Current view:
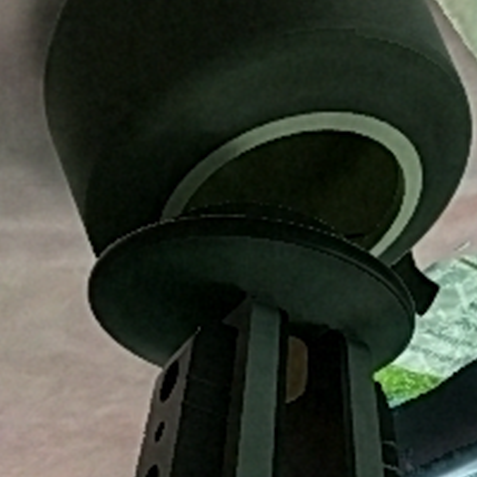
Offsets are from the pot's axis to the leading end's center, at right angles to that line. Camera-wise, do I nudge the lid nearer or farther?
farther
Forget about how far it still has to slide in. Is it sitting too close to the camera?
Yes
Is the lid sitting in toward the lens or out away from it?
in
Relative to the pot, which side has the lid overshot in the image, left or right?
Left
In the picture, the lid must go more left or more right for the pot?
More right
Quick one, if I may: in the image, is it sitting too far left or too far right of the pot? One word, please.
left
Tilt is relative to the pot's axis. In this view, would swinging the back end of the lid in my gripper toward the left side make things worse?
Yes
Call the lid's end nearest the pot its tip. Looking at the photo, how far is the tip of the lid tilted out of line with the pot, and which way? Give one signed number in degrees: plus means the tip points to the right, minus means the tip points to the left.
20.5°
